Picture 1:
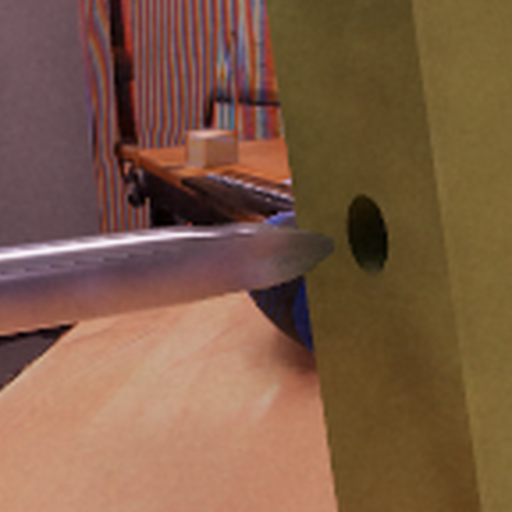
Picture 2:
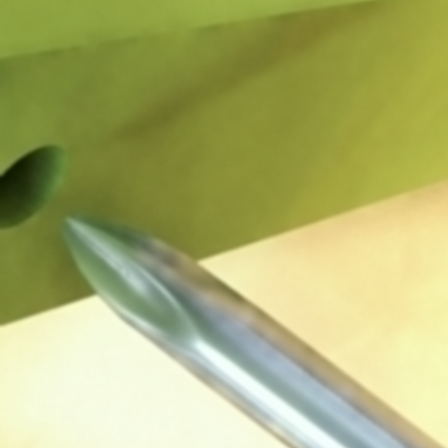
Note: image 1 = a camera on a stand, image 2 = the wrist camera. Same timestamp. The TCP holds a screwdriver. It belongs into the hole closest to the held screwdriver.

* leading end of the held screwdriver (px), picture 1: [330, 244]
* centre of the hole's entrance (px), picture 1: [366, 235]
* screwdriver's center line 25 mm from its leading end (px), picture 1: [26, 287]
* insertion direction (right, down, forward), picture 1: [0.90, -0.13, 0.42]
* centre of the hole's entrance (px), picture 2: [26, 187]
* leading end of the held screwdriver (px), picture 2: [69, 222]
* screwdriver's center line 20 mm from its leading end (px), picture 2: [312, 406]
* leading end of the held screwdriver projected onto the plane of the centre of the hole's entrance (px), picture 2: [28, 189]
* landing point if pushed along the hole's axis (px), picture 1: [366, 238]
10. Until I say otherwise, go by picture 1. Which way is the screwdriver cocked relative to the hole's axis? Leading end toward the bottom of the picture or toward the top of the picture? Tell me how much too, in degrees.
down, 1 deg
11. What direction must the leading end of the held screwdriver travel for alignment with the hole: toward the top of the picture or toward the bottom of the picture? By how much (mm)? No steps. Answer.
up, 0.2 mm
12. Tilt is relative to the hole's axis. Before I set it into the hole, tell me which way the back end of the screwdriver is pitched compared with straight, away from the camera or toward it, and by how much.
Toward the camera by 4°
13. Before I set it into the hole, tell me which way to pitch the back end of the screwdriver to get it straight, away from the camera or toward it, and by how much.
Away from the camera by 4°
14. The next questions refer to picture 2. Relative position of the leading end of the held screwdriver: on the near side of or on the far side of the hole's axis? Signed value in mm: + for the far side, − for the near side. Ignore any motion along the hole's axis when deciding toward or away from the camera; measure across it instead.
+0.3
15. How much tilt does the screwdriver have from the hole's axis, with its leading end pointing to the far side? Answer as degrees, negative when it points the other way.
+3
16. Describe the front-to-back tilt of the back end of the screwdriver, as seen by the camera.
Leaning toward the camera
